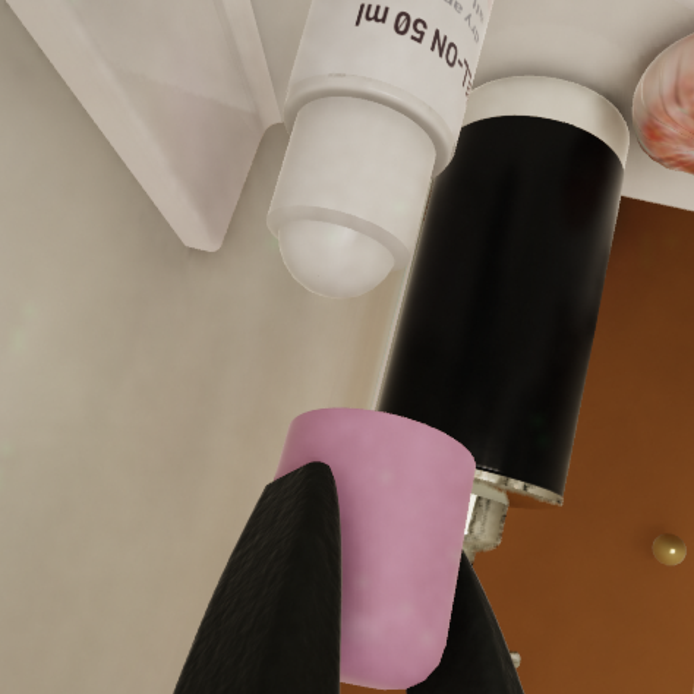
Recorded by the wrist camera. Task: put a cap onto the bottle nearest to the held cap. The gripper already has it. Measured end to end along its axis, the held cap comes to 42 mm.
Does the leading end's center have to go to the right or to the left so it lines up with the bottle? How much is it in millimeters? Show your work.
Leading end at (381, 449), bottle at (324, 293)
Gap along the axis ≈ 28.0 mm
Pushed straight on, it lands at (414, 314)
Its miss has a component of 92.3 px to the right
Scale that way ≈ 4.96 px/mm
Offset = 92.3 / 4.96 = 18.6 mm
=> Left, 18.6 mm

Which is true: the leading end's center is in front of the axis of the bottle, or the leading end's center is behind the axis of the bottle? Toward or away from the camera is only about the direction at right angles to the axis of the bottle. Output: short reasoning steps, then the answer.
Leading end at (381, 449), bottle at (324, 293)
Gap along the axis ≈ 28.0 mm
Pushed straight on, it lands at (414, 314)
Its miss has a component of 2.5 px toward the viewer
Scale that way ≈ 1.45 px/mm
Offset = 2.5 / 1.45 = 1.7 mm
=> In front

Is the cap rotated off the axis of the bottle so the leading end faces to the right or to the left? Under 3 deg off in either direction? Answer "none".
none

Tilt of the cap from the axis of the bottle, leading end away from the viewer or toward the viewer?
Away

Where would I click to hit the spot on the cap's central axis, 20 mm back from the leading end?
(358, 551)

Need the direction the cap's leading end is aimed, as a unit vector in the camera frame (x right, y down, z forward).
[0.21, -0.88, 0.43]

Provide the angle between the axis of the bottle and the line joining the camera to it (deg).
73 deg

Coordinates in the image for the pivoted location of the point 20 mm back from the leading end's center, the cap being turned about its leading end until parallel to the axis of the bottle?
(356, 552)

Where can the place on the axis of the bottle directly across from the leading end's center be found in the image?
(288, 427)
